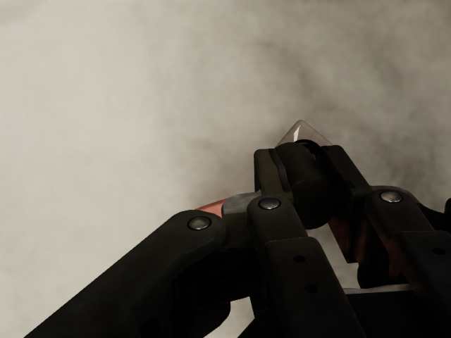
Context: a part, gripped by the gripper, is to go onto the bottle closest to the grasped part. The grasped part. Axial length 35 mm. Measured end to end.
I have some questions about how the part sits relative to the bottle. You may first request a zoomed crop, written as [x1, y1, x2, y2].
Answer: [220, 100, 360, 240]
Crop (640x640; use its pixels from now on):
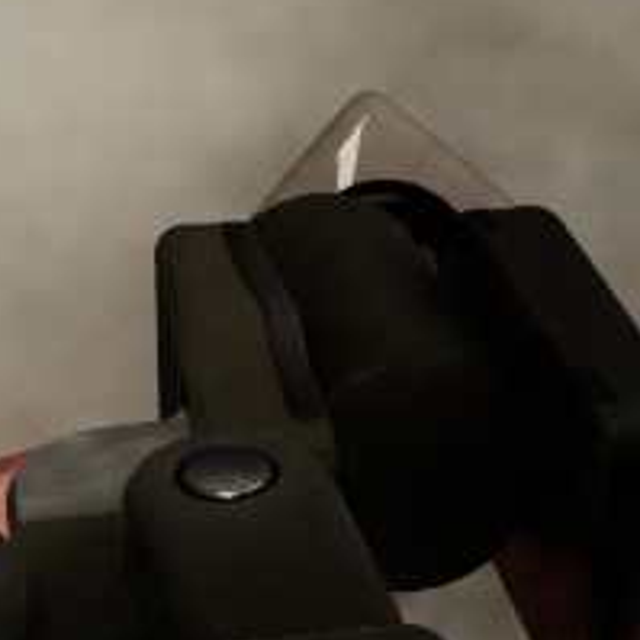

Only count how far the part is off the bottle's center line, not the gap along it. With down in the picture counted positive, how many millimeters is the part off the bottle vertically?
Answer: 1.8 mm

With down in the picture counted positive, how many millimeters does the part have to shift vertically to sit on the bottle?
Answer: -1.8 mm

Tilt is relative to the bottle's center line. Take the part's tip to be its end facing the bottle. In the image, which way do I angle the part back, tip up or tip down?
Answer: Tip down

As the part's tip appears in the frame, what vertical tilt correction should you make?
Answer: Tip tilted down

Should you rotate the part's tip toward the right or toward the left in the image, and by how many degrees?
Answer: Toward the right, 9°

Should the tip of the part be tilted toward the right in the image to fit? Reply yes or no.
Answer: yes

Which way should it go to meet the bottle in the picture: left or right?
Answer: Right

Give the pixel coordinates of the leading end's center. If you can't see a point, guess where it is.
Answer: (318, 295)

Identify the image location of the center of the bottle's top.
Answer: (403, 273)

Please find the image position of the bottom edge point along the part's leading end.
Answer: (311, 395)

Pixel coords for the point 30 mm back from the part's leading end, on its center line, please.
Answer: (397, 449)

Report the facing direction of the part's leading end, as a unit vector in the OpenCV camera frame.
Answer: [-0.06, -0.35, 0.94]

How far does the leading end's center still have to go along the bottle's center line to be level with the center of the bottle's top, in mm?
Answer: Can't tell exactly when looking along the axis: about 2 to 23 mm. A look from the side would settle it.

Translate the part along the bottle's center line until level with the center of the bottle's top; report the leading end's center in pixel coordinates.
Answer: (315, 294)
